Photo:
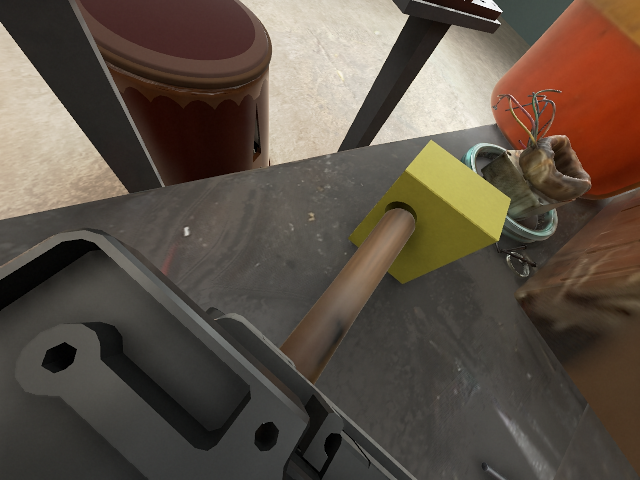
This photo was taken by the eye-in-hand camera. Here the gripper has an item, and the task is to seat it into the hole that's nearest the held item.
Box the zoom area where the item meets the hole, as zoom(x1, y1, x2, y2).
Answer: zoom(340, 170, 470, 300)
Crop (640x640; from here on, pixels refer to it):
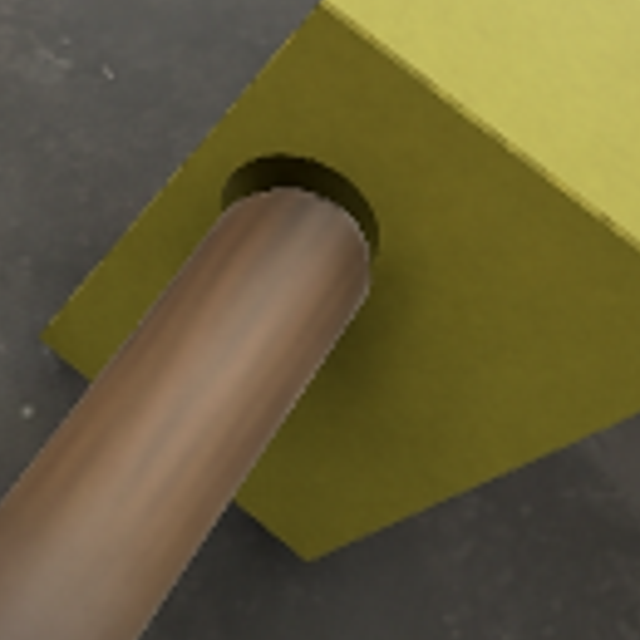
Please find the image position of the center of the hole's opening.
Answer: [296, 223]
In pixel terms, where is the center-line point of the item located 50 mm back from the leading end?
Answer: [118, 496]
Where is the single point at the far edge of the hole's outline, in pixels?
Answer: [262, 271]
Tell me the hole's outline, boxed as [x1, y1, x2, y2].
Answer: [220, 154, 379, 288]
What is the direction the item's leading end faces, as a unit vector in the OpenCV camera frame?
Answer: [0.61, -0.66, 0.44]
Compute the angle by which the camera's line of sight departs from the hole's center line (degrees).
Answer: 42.6°
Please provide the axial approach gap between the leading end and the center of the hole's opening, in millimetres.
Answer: 1.2 mm
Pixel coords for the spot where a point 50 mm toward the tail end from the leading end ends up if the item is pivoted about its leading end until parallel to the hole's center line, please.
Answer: [131, 486]
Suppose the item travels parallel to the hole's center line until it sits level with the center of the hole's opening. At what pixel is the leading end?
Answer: [309, 232]
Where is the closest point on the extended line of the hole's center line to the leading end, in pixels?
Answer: [292, 228]
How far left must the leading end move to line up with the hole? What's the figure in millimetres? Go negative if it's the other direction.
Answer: 2.2
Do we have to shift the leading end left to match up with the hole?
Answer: Yes
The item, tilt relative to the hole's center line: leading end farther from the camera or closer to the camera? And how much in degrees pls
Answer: Closer, 4.1°
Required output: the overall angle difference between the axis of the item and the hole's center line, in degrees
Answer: 4.2°
